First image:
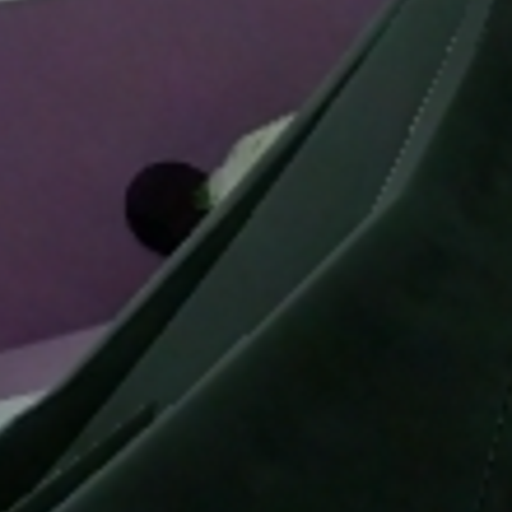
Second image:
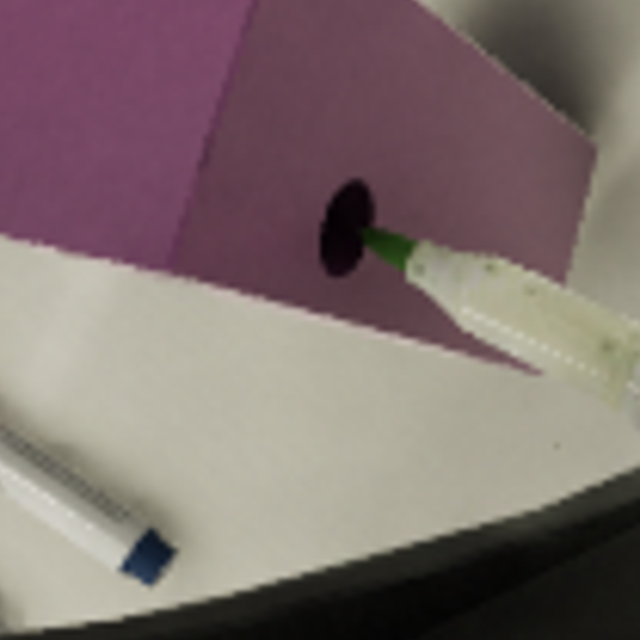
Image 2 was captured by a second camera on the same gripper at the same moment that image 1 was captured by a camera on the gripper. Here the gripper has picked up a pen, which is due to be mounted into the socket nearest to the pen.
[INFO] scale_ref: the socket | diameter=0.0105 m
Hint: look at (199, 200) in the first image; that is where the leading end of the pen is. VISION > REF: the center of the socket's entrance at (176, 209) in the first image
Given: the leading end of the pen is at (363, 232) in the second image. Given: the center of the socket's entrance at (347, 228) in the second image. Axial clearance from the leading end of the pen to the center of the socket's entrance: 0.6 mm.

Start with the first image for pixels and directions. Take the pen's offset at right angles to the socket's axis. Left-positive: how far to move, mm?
2.2 mm

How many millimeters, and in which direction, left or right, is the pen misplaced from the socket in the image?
2.2 mm, right

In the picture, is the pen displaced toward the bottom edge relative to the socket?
No

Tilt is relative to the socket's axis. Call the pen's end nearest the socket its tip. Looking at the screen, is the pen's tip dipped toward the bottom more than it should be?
No

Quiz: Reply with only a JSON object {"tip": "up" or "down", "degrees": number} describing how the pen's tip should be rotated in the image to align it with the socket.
{"tip": "down", "degrees": 12}

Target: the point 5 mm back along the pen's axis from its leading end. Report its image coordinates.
(219, 193)

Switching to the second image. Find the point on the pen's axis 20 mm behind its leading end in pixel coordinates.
(519, 312)

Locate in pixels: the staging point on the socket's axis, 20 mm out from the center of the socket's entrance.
(519, 264)

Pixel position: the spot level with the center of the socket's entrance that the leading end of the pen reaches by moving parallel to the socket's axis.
(358, 231)

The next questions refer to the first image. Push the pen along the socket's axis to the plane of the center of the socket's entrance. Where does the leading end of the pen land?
(197, 202)

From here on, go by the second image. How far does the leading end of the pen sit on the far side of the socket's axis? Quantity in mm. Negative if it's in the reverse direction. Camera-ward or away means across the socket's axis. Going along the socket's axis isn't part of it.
2.4
